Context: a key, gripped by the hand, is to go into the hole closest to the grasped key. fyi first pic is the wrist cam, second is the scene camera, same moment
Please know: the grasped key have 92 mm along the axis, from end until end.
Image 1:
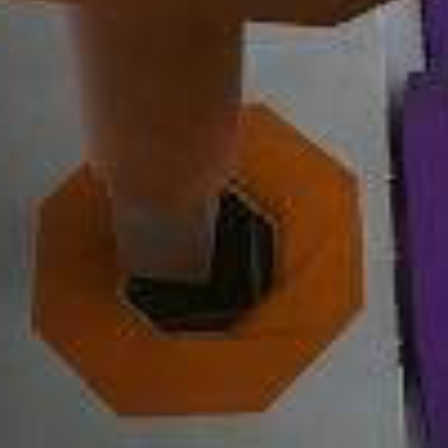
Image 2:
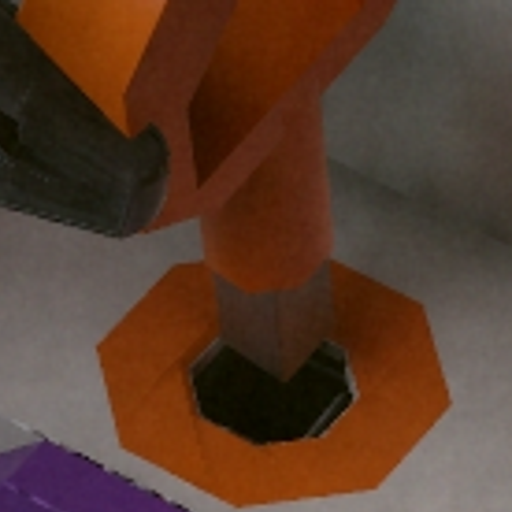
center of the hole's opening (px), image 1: [194, 256]
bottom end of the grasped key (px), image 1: [170, 253]
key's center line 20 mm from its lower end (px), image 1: [164, 155]
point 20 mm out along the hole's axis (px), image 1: [128, 180]
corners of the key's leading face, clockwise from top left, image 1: [139, 217], [211, 225], [202, 289], [129, 281]
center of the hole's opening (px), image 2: [273, 375]
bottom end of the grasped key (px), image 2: [280, 346]
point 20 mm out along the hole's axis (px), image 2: [278, 229]
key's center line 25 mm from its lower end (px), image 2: [265, 219]
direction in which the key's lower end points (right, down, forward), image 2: [0.04, 0.44, 0.90]
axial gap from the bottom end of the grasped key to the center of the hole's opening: 2.4 mm
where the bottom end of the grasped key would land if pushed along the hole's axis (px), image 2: [279, 363]
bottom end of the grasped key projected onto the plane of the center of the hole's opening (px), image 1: [177, 261]

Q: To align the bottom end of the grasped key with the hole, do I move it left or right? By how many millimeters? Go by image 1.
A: 1.6 mm right

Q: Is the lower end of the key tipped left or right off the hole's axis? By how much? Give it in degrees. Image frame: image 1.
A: 15° left

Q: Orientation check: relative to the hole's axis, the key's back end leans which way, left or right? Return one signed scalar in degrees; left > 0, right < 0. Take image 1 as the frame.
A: -15

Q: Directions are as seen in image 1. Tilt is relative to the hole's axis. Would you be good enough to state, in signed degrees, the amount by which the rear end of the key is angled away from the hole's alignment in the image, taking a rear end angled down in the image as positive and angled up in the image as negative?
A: -5°

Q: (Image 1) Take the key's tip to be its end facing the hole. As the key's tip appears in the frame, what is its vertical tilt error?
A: Tip tilted down

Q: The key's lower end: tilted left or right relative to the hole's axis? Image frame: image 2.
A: right

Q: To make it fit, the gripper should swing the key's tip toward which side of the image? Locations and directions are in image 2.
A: Left
